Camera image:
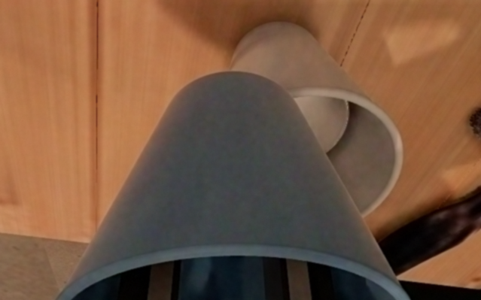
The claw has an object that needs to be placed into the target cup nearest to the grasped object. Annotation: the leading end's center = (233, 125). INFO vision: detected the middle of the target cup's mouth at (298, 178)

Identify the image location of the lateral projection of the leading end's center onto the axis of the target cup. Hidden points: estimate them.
(300, 185)
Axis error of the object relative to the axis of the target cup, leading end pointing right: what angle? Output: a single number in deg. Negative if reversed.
1
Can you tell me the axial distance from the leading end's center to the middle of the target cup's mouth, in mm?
5 mm
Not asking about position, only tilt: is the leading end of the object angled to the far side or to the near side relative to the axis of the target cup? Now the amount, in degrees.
near side, 3°
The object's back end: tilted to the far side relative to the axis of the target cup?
yes
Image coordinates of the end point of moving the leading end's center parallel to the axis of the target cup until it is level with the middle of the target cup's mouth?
(232, 117)
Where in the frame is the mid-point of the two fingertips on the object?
(227, 218)
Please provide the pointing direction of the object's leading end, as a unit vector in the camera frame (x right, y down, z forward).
[-0.01, -0.70, 0.72]
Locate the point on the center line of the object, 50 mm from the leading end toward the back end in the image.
(232, 236)
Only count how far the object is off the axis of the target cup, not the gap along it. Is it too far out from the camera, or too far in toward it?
Too far in toward the camera, 38 mm.
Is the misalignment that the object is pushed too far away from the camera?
No
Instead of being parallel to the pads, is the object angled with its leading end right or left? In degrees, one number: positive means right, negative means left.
2
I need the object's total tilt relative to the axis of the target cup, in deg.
3°
